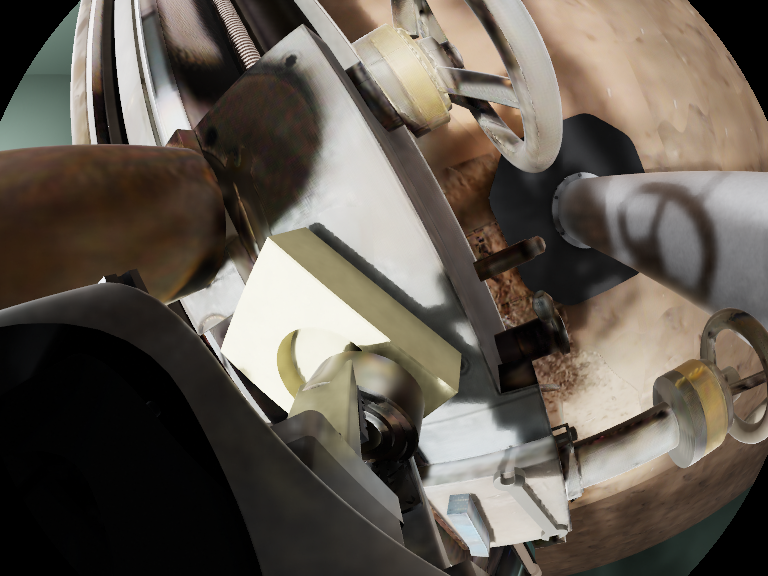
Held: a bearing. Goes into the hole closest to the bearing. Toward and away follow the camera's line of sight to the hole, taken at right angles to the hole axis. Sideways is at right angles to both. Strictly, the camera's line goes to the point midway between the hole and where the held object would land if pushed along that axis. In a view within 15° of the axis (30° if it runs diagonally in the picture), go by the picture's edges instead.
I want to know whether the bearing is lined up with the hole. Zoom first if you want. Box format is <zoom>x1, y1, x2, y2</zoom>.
<zoom>220, 206, 590, 576</zoom>
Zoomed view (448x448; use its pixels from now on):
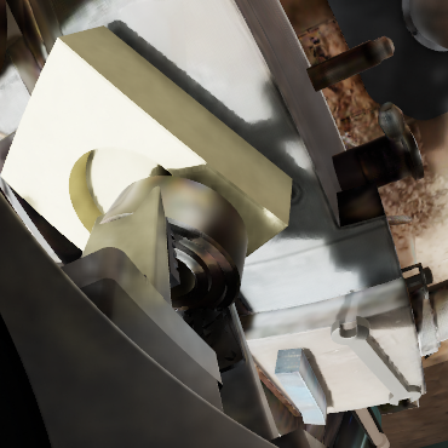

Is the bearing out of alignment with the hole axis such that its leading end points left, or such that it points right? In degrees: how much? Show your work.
Leading end at [177, 233]
10 mm back along its center line: [170, 251]
If it were straight, that would be at [168, 251]
The difference has a component of 1.8 px right
At about 2.97 px/mm, that's 1.8 / 2.97 = 0.6 mm
Its tail end leans asin(0.6 / 10) = 3° that way, so its leading end points left
So: left, 3 deg

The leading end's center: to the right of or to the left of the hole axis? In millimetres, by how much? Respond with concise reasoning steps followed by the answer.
Leading end at [177, 233], hole at [127, 210]
Gap along the axis ≈ 3.1 mm
Pushed straight in, it lands at [180, 227]
Its miss has a component of 53.7 px right
Scale that way ≈ 2.7 px/mm
Offset = 53.7 / 2.7 = 19.9 mm
So: right, 19.9 mm
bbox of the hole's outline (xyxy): [68, 146, 196, 263]
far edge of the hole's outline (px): [107, 248]
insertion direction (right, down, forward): [0.27, -0.31, 0.91]
